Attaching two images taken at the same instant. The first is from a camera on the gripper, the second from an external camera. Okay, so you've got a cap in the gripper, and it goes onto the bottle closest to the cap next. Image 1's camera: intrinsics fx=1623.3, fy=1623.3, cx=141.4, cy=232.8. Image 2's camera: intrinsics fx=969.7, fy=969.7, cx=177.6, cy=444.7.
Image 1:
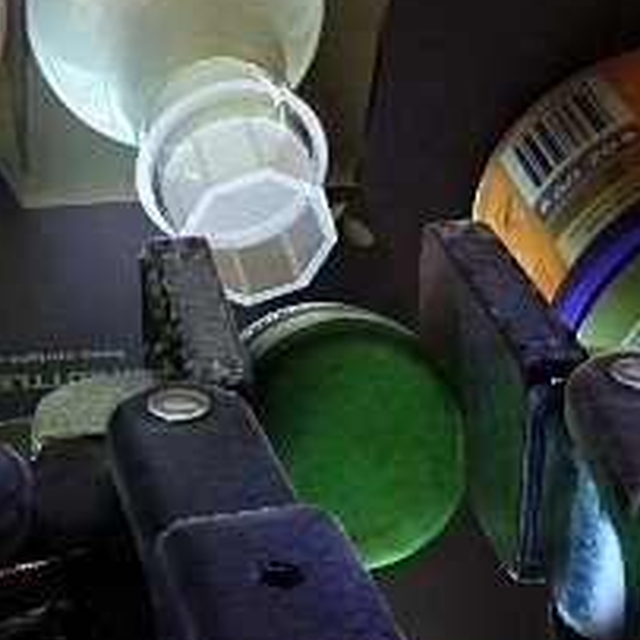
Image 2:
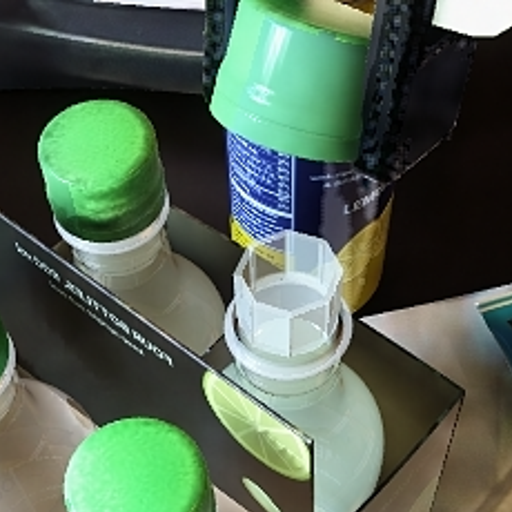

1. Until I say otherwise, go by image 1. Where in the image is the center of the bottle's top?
(257, 238)

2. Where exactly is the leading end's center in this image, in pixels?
(319, 421)

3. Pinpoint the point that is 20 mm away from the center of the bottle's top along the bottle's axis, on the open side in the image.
(290, 332)

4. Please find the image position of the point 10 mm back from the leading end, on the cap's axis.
(336, 435)

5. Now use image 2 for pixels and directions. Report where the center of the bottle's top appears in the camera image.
(288, 272)

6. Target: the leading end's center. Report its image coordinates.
(289, 128)

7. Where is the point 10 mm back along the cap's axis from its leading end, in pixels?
(308, 64)

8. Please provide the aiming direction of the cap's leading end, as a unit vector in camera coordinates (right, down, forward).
[-0.23, 0.78, 0.58]

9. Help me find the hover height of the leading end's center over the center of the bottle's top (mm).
36

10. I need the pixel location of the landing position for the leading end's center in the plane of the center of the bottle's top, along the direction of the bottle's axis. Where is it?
(287, 270)

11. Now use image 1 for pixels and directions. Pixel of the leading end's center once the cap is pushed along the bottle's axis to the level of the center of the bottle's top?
(254, 236)

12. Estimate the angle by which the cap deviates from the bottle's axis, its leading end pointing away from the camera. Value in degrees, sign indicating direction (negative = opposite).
32

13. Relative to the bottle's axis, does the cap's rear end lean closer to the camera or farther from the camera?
closer

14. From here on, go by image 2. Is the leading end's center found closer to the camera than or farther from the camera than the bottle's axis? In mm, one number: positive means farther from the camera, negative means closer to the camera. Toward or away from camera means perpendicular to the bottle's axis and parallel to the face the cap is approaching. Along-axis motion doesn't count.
0
